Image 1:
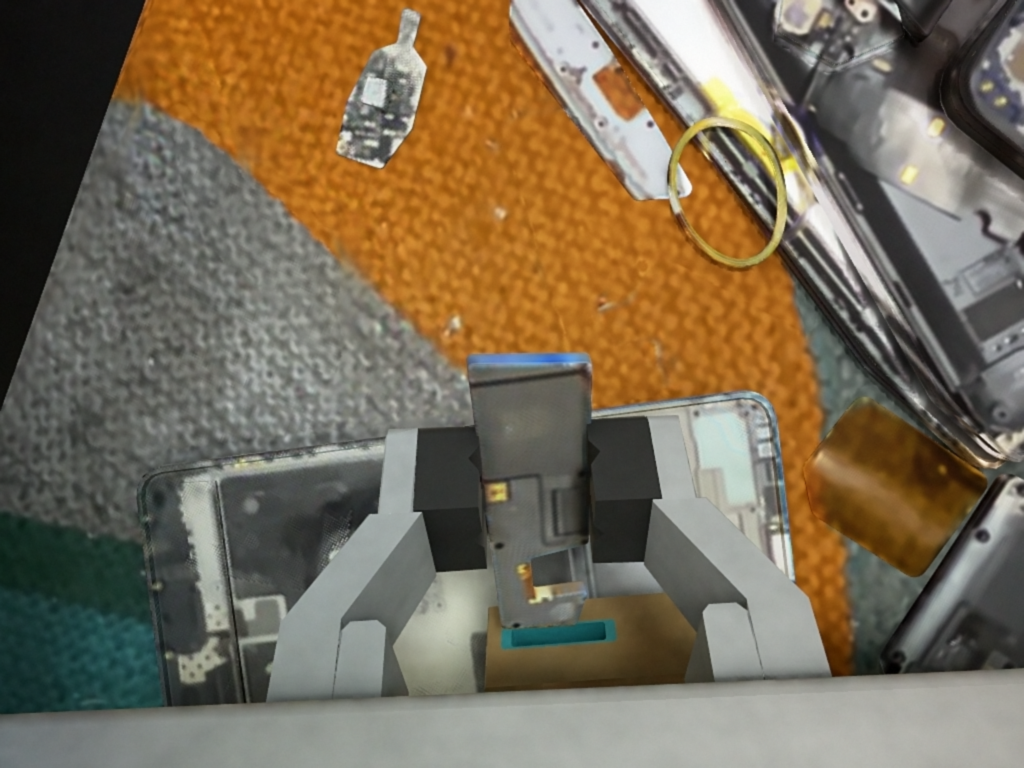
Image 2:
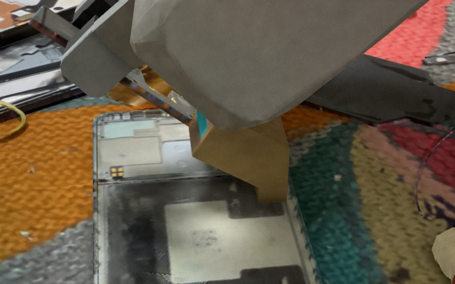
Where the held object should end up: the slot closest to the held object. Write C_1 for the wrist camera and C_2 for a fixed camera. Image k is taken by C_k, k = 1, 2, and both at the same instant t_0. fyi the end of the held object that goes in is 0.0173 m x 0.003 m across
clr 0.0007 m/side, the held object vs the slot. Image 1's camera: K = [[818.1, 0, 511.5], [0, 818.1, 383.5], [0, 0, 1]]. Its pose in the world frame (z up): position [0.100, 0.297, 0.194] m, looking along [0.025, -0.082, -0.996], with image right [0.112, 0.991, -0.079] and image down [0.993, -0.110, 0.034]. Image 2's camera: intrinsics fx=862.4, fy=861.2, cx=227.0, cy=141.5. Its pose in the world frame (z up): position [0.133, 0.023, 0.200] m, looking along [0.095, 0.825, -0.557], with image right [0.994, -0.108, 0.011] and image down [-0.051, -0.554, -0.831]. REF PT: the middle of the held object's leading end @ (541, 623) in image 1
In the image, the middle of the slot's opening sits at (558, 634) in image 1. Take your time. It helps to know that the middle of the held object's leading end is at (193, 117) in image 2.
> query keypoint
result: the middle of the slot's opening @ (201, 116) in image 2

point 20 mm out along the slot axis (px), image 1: (546, 564)
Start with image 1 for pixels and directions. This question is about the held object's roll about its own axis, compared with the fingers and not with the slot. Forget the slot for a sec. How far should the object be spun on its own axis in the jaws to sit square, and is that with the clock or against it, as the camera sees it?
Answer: 5 degrees with the clock
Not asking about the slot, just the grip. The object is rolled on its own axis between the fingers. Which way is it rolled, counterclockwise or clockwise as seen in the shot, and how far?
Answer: Counterclockwise, 5°
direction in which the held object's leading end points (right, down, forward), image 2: [0.79, 0.52, 0.33]
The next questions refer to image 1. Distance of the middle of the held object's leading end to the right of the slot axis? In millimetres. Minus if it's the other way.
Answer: -3.0
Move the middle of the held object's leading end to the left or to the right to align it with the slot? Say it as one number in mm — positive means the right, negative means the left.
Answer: +3.0
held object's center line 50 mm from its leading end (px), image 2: (75, 40)
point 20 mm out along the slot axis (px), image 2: (153, 93)
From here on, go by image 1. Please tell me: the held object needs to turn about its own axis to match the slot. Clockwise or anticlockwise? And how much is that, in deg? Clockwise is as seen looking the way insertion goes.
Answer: clockwise, 7°
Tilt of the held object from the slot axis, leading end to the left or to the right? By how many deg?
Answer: left, 5°
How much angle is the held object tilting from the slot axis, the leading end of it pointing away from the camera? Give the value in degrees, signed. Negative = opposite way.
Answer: +6
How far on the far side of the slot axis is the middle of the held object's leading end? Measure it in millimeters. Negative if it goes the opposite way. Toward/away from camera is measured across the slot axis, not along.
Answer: +0.4
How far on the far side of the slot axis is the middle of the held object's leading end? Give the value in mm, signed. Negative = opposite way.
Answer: +0.4
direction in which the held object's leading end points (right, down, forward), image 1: [0.04, 0.77, 0.63]
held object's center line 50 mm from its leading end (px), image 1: (535, 437)
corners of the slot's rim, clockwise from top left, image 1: (511, 629), (604, 621), (606, 639), (511, 647)
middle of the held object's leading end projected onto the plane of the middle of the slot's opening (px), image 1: (543, 635)
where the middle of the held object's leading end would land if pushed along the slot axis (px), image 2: (201, 121)
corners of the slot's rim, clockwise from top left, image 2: (202, 99), (206, 126), (200, 135), (196, 107)
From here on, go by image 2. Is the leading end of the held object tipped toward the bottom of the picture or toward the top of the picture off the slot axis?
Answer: down
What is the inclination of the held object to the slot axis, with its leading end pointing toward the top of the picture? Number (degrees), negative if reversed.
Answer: -7
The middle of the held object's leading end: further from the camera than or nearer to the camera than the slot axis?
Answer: nearer
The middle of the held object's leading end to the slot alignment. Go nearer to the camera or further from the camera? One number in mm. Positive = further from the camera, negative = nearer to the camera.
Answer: +2.6
